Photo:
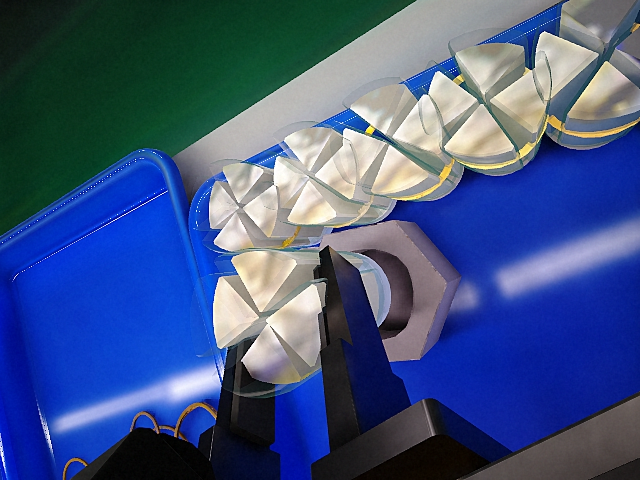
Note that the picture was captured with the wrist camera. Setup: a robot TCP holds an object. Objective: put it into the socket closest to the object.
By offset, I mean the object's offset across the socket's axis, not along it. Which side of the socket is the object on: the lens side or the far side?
the far side
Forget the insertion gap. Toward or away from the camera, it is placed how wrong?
Too far away from the camera
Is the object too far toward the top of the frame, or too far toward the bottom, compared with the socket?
Too far toward the top
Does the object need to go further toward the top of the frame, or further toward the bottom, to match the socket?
Further toward the bottom
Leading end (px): [351, 294]
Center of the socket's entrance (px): [368, 294]
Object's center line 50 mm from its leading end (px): [294, 309]
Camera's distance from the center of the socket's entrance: 20.7 cm
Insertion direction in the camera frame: [0.44, 0.00, 0.90]
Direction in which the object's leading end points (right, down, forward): [0.44, 0.00, 0.90]
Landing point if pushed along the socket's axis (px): [362, 290]
